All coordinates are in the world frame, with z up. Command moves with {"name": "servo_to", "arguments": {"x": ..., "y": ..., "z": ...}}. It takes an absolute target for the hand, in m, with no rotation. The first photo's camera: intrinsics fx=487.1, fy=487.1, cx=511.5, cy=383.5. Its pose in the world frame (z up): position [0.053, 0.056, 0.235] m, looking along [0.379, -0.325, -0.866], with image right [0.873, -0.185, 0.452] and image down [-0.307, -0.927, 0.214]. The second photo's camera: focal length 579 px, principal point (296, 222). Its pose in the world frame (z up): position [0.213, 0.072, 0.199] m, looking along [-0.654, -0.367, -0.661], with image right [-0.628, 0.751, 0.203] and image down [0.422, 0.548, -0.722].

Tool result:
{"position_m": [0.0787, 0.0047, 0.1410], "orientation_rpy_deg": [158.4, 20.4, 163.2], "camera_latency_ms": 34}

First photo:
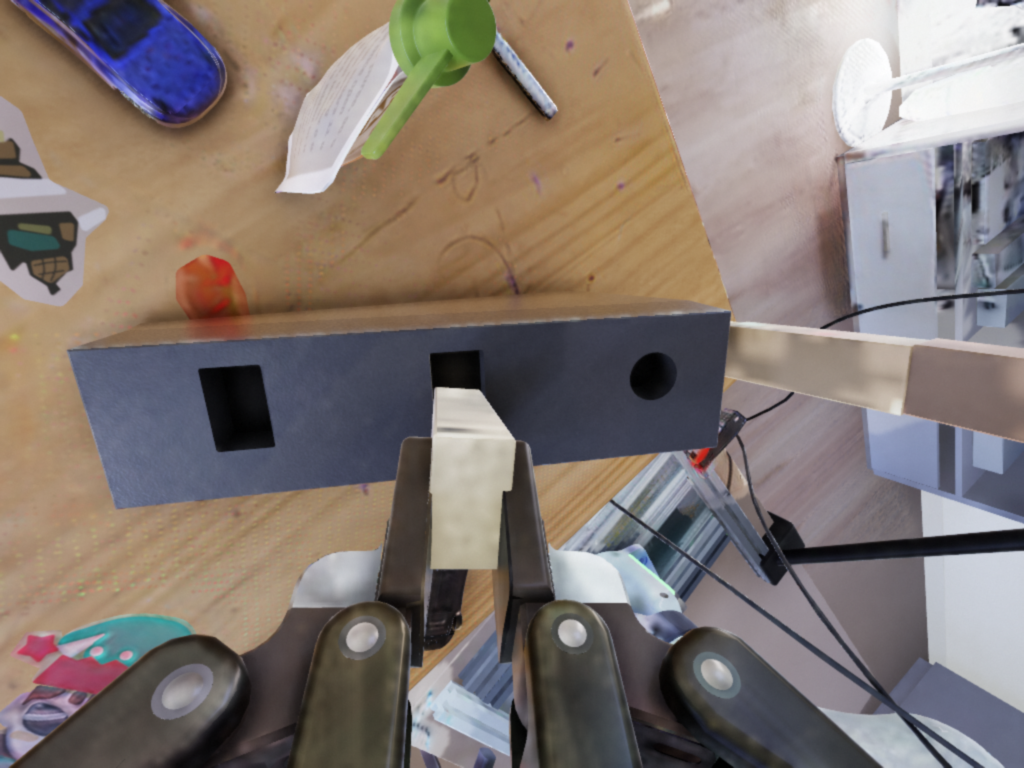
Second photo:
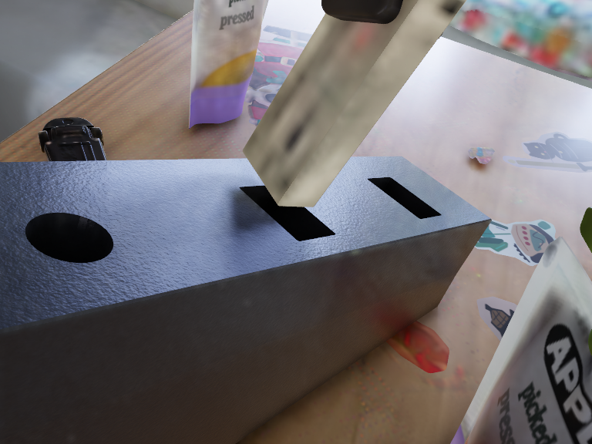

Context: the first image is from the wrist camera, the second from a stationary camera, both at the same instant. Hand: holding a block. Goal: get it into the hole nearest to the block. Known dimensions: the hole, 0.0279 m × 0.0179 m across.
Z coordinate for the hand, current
0.1410 m

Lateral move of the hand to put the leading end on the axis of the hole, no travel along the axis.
{"name": "servo_to", "arguments": {"x": 0.0824, "y": 0.0142, "z": 0.1421}}

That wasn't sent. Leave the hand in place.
{"name": "servo_to", "arguments": {"x": 0.0787, "y": 0.0047, "z": 0.1410}}
